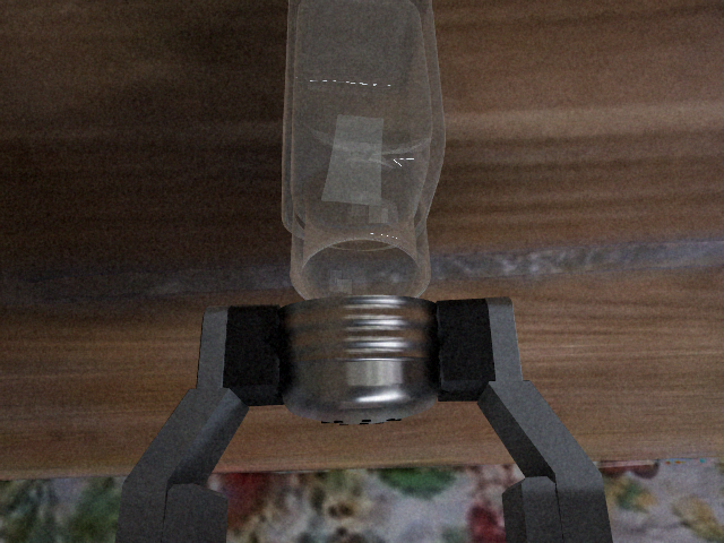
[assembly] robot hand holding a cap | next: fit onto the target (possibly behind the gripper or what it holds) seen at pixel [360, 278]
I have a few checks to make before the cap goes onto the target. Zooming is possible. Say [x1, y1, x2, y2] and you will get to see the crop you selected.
[230, 170, 510, 450]
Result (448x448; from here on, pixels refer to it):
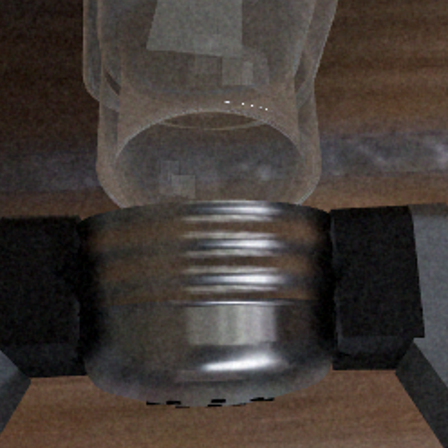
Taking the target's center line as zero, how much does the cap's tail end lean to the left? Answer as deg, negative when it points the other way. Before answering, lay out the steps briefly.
Leading end at [204, 226]
20 mm back along its center line: [209, 386]
If it were straight, that would be at [207, 370]
The difference has a component of 2.3 px to the right
At about 8.36 px/mm, that's 2.3 / 8.36 = 0.3 mm
Its tail end leans asin(0.3 / 20) = 1° that way, so its leading end points to the left
Answer: -1
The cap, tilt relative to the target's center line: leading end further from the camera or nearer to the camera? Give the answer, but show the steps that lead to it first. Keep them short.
If it were straight, the cap would be seen about 57° from end-on
It's seen about 80° from end-on
Its tail end leans 80 - 57 = 23° further from the camera, so its leading end points nearer to the camera
Answer: nearer
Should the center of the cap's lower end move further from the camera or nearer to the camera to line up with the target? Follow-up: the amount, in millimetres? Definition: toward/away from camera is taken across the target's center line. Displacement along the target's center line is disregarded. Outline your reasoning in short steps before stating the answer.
Leading end at [204, 226], target at [209, 173]
Gap along the axis ≈ 8.7 mm
Pushed straight on, it lands at [203, 171]
Its miss has a component of 1.5 px nearer to the camera
Scale that way ≈ 4.45 px/mm
Offset = 1.5 / 4.45 = 0.3 mm
Answer: 0.3 mm further
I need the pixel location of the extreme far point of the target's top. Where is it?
[210, 234]
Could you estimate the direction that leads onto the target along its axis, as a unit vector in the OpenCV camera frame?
[-0.02, -0.80, 0.60]
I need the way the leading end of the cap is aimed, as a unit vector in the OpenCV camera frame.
[-0.04, -0.97, 0.24]
